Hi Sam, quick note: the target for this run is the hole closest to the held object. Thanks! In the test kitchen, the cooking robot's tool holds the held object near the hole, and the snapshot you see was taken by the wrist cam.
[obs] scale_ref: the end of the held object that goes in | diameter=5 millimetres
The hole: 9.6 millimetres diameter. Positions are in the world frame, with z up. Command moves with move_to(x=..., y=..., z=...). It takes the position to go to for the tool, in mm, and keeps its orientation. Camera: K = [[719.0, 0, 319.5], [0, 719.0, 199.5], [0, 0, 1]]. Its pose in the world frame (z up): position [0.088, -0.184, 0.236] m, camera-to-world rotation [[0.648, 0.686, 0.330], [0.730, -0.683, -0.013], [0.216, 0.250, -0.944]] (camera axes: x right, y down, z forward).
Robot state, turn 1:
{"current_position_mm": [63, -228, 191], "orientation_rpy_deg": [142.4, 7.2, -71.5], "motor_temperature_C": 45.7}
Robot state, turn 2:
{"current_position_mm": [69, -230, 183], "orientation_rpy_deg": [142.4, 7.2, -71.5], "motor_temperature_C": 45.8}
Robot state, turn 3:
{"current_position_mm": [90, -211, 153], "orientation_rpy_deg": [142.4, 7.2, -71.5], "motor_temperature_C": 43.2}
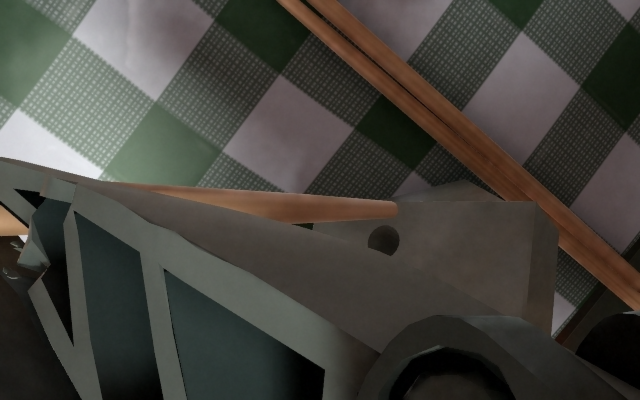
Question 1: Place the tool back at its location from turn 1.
move_to(x=63, y=-228, z=191)
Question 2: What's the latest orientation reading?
[142.4, 7.2, -71.5]
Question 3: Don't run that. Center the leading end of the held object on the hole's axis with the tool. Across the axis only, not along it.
move_to(x=90, y=-219, z=151)
